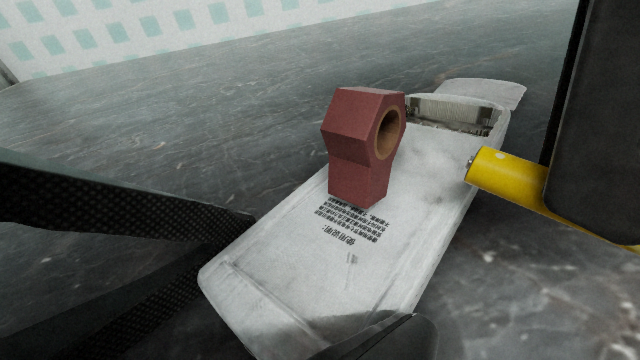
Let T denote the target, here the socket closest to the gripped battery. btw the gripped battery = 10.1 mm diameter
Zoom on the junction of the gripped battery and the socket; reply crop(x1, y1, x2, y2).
crop(340, 20, 560, 240)
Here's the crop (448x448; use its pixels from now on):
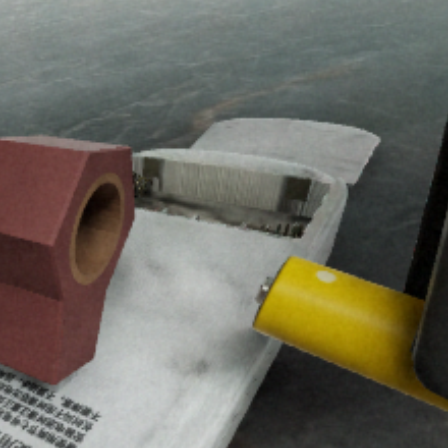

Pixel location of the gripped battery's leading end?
(261, 288)

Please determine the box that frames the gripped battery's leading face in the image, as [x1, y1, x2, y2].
[241, 251, 280, 324]

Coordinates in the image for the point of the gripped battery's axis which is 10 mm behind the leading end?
(348, 322)

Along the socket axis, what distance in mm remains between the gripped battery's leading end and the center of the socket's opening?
21 mm

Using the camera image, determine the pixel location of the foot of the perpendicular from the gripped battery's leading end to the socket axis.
(262, 267)

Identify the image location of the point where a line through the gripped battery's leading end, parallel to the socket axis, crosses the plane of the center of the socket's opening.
(105, 250)

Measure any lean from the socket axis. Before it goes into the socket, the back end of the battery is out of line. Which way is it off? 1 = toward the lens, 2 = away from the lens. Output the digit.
2

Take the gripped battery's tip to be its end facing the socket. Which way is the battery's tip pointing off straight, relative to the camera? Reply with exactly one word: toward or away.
toward

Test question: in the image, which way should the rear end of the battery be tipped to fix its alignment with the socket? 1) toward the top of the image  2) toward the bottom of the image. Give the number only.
1

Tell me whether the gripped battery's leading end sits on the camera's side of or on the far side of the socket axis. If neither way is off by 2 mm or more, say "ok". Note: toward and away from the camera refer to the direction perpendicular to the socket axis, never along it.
Far side

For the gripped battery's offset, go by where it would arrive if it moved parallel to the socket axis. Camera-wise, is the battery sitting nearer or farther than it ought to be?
farther

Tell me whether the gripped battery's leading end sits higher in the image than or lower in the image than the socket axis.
Lower

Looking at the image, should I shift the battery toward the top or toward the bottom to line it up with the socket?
Shift it toward the top of the image.
